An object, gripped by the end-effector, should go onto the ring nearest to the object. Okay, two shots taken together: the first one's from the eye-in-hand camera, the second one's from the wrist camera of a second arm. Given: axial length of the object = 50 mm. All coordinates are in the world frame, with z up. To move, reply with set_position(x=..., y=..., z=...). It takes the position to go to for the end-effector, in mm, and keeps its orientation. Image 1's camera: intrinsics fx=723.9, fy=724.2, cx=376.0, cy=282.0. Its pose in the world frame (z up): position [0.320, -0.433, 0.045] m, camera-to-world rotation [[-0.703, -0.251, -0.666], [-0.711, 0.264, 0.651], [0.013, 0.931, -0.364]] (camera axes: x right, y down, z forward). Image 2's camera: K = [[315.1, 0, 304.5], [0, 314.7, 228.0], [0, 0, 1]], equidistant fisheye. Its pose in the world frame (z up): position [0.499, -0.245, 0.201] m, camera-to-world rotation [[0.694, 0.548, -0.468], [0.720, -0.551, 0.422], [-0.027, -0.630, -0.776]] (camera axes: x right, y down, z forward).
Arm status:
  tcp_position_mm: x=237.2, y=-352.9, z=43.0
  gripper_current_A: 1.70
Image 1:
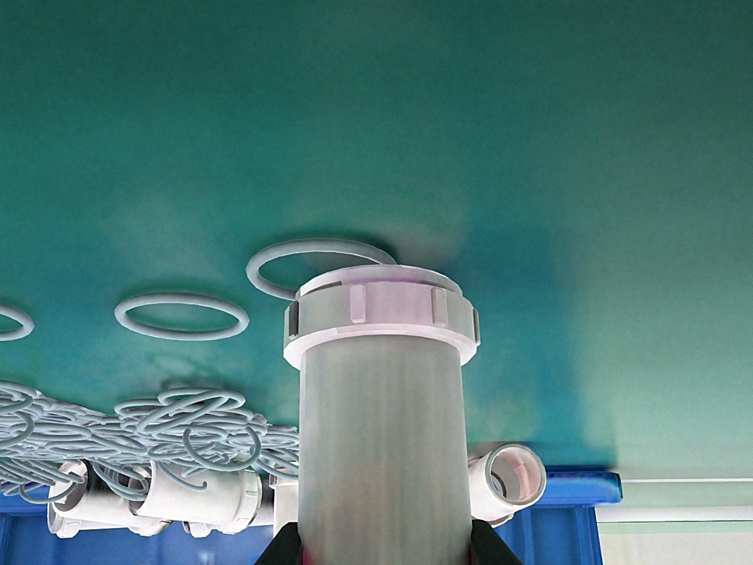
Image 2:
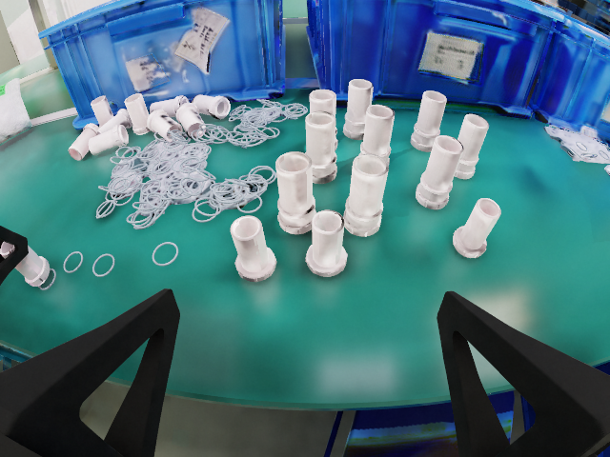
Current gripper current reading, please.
1.70 A

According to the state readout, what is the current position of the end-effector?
x=237.2, y=-352.9, z=43.0
